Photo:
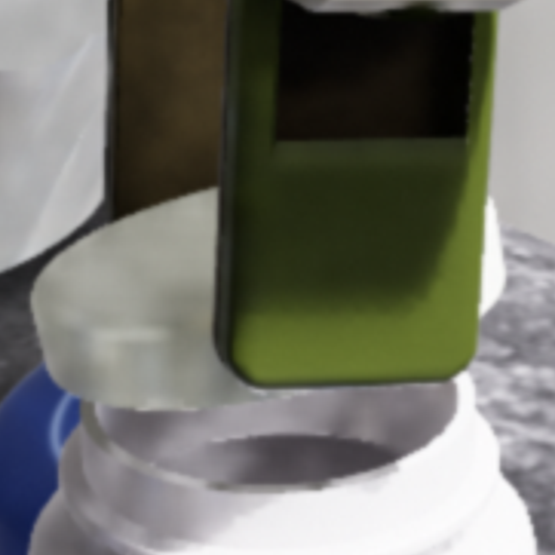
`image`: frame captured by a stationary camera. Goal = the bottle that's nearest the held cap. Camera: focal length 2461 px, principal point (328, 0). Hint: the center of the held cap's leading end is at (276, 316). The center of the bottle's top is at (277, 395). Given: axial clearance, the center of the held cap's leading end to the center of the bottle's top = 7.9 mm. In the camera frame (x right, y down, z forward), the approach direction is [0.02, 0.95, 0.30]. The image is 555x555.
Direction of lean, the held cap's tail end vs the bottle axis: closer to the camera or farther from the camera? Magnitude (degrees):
Farther, 6°

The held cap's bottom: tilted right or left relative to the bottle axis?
Right
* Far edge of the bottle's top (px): (275, 310)
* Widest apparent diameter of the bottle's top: 397 px
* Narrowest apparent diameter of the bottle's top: 181 px
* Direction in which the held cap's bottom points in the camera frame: [0.19, 0.96, 0.20]
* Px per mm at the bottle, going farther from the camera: 4.9
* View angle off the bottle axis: 63°
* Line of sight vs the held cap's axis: 71°
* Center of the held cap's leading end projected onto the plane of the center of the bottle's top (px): (278, 392)
